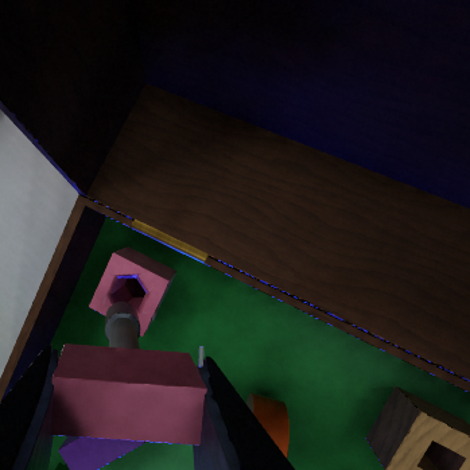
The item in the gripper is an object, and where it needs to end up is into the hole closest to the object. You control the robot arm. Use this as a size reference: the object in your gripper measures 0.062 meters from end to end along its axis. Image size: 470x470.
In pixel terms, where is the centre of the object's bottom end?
(121, 317)
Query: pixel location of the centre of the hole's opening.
(127, 294)
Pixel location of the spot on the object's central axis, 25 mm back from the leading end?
(123, 342)
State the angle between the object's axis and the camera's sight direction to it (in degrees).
17
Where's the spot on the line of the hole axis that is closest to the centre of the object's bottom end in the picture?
(112, 308)
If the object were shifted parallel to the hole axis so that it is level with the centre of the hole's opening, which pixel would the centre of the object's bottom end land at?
(136, 301)
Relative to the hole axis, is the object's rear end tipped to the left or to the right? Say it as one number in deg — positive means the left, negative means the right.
-16
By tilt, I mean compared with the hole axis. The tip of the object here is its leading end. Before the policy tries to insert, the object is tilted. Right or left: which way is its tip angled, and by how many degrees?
Left, 16 degrees
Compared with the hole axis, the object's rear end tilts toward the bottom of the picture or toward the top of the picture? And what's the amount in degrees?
0°
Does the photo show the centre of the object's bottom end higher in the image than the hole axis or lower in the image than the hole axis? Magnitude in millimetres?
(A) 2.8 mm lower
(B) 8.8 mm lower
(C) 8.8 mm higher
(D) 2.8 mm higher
A
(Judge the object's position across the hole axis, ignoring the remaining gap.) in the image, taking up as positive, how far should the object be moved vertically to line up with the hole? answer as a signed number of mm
+2.8 mm
